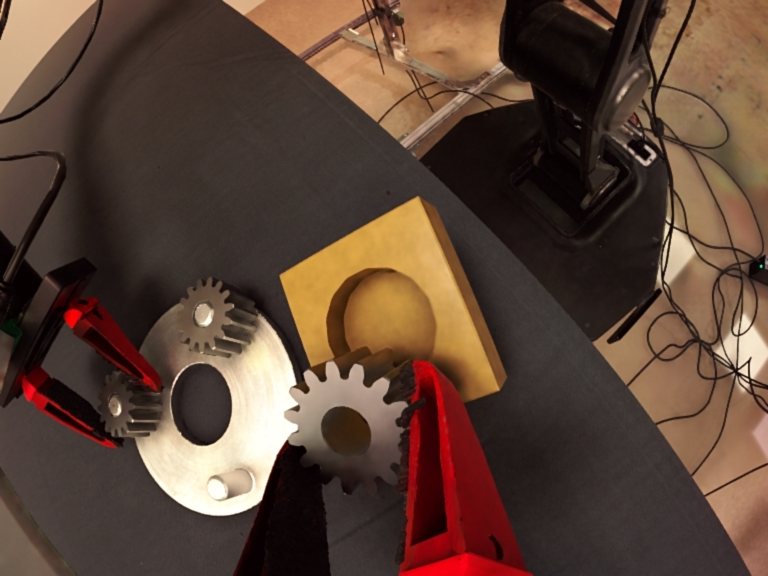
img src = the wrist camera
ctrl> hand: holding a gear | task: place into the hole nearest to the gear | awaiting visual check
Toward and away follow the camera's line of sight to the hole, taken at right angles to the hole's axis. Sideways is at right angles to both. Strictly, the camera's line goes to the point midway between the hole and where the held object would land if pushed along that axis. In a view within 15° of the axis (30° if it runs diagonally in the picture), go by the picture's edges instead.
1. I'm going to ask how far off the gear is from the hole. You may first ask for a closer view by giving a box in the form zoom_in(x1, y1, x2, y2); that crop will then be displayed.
zoom_in(130, 146, 560, 576)
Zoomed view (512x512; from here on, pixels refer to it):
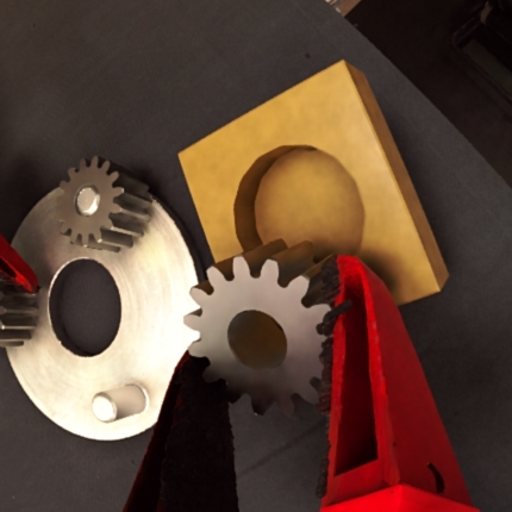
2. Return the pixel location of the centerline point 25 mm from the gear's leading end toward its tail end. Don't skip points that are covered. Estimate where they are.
(257, 340)
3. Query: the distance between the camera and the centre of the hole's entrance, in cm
14.0 cm
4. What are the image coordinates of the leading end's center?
(294, 310)
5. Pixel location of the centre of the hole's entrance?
(294, 217)
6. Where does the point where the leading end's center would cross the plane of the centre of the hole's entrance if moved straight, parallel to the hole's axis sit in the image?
(307, 302)
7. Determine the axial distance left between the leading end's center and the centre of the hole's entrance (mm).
9.6 mm
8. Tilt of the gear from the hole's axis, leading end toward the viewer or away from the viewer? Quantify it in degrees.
away, 3.9°
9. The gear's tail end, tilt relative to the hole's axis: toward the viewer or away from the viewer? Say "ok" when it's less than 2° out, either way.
toward
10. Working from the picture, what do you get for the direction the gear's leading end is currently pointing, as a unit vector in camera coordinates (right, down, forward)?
[0.34, -0.01, 0.94]
